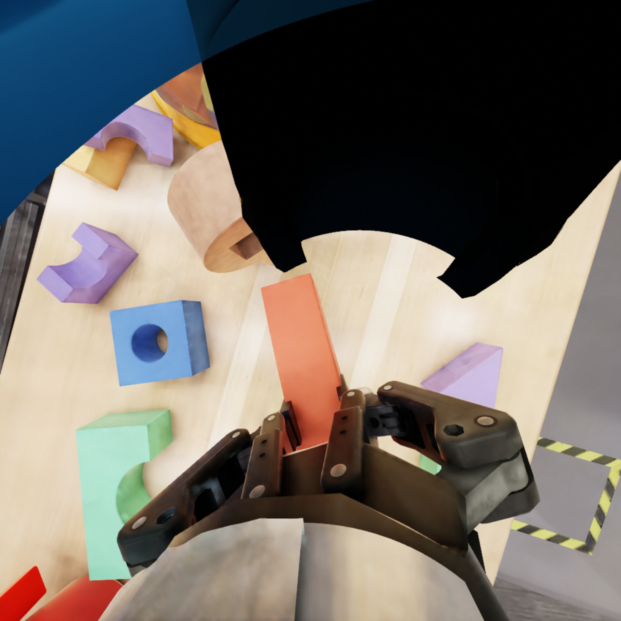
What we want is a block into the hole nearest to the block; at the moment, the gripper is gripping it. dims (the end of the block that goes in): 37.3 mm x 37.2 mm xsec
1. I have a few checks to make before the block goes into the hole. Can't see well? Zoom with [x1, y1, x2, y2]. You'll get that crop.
[170, 200, 520, 550]
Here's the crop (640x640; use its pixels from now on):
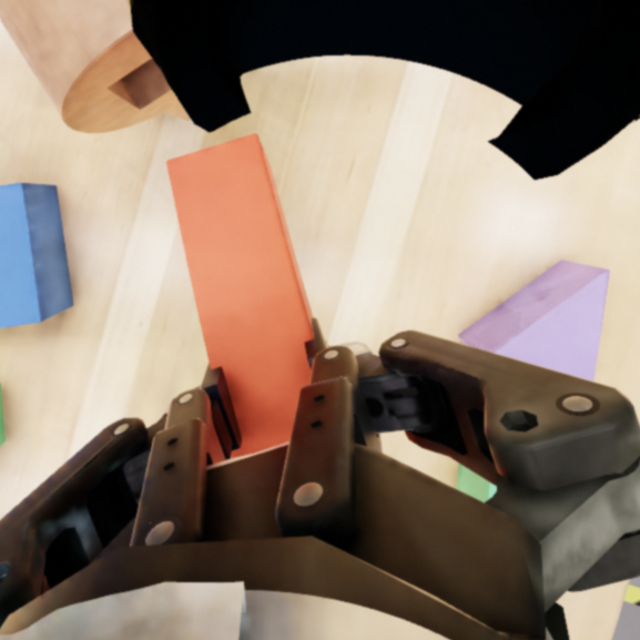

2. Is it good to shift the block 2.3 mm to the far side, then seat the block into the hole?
No. That move goes the wrong way. Swing the block's back end 17° right and 14° to the far side, pivoting on its leading end. Move the block 2.3 mm to the near side. Then slide it straight in.

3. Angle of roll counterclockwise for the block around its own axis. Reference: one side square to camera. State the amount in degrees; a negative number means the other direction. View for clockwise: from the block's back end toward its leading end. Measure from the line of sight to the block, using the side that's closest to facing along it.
8

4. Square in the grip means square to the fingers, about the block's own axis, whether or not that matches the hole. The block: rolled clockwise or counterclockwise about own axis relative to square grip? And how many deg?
0°

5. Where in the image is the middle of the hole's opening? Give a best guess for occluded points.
[164, 74]

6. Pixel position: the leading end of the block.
[221, 161]

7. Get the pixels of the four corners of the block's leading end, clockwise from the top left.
[165, 160], [257, 131], [269, 162], [193, 186]

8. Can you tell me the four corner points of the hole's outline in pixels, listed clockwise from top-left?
[106, 88], [195, 29], [212, 62], [140, 110]

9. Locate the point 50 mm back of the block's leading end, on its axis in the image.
[251, 278]

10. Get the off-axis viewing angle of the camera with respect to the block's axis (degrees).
69°

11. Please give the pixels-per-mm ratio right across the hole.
2.4

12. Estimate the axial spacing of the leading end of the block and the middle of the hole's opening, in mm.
43.3 mm

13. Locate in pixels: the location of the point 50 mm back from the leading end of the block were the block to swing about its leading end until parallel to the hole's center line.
[286, 262]

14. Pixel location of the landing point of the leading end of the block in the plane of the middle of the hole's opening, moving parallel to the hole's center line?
[166, 75]
